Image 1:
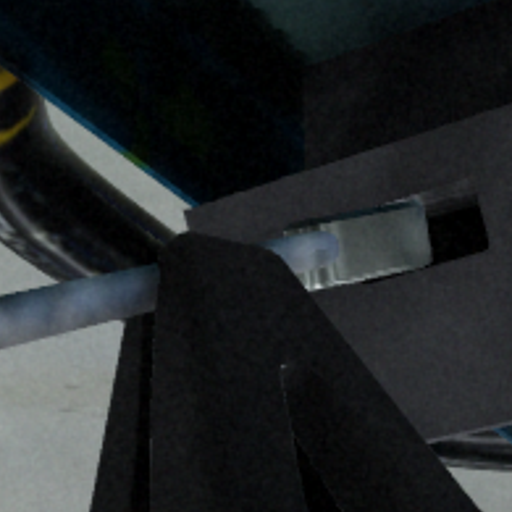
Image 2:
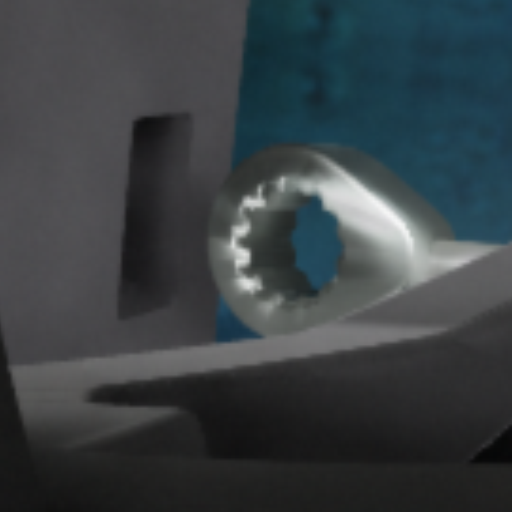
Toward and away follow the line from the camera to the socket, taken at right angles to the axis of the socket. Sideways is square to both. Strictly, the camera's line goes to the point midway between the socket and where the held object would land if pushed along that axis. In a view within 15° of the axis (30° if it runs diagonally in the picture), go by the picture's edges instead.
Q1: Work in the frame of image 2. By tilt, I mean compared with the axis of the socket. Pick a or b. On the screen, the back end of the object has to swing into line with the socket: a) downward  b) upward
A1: a

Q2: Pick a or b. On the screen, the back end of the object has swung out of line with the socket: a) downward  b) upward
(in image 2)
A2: b

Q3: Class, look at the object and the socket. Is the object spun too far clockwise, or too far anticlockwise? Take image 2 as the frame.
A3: clockwise

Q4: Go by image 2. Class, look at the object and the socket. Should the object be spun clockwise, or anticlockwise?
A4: anticlockwise

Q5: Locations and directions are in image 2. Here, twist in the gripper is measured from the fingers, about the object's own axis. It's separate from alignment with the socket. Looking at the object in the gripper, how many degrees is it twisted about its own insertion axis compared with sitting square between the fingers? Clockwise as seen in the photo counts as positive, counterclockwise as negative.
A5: 20°

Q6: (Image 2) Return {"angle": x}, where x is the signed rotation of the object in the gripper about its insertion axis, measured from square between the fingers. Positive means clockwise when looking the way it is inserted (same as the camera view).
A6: {"angle": 20}

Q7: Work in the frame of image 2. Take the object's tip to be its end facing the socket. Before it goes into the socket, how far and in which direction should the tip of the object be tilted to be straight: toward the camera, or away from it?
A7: 6° toward the camera

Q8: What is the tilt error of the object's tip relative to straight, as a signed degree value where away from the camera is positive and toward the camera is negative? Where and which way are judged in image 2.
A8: +6°
